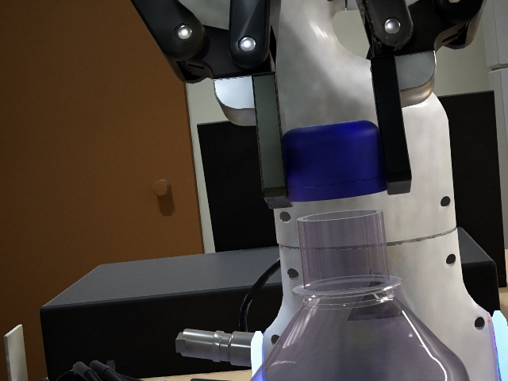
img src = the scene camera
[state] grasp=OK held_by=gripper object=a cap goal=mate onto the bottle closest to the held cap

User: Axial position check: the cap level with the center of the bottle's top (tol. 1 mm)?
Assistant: No
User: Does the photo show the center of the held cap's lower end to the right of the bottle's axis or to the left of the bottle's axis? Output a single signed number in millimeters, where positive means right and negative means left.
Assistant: -0.2
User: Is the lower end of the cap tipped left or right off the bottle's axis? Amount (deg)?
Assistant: 1° right
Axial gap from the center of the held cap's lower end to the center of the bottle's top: 5.8 mm
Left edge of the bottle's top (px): (296, 219)
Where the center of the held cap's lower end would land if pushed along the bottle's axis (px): (338, 214)
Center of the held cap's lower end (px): (336, 194)
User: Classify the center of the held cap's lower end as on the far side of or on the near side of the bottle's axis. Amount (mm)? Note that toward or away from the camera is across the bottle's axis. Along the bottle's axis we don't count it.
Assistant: Can't tell exactly from this view: probably between 6.0 mm to the near side and 7.0 mm to the far side. I'd look again from closer, or from another side.
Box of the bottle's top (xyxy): [296, 209, 383, 221]
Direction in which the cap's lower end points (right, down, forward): [0.12, 0.99, 0.07]
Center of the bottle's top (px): (339, 215)
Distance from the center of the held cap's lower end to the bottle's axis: 1.9 mm
